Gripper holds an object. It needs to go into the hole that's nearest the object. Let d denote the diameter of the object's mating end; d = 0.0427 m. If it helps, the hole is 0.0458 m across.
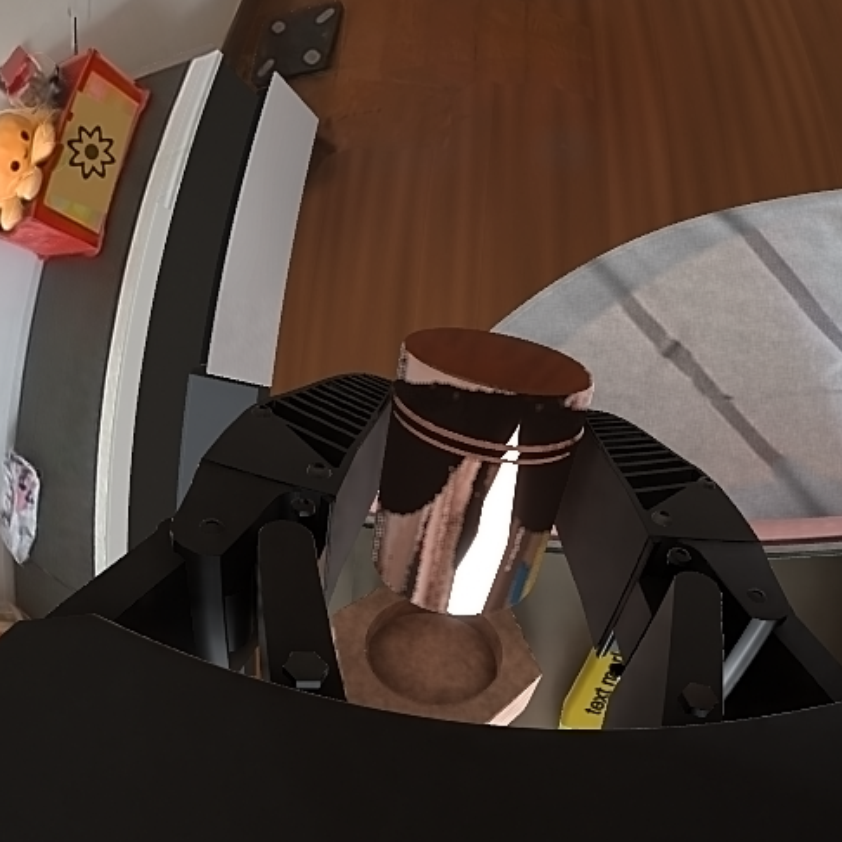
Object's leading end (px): [453, 561]
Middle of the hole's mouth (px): [434, 647]
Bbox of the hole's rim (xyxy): [365, 596, 502, 704]
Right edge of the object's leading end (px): [534, 576]
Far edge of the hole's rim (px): [444, 597]
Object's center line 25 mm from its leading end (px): [472, 481]
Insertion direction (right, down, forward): [-0.15, 0.93, 0.33]
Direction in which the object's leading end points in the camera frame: [-0.19, 0.96, 0.19]
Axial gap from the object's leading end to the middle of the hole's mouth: 53.2 mm
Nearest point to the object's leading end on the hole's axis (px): [454, 542]
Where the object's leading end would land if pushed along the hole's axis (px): [432, 664]
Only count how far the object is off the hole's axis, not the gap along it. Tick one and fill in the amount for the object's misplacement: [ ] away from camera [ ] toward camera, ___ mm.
Toward camera, 7.1 mm
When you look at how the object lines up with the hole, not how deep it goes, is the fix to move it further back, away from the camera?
Yes
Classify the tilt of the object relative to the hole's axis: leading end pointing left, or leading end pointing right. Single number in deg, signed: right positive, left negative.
-2
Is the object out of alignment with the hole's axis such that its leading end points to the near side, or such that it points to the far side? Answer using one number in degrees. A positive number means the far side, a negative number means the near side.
-9
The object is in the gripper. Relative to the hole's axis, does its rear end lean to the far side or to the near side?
Far side
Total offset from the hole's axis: 7.2 mm
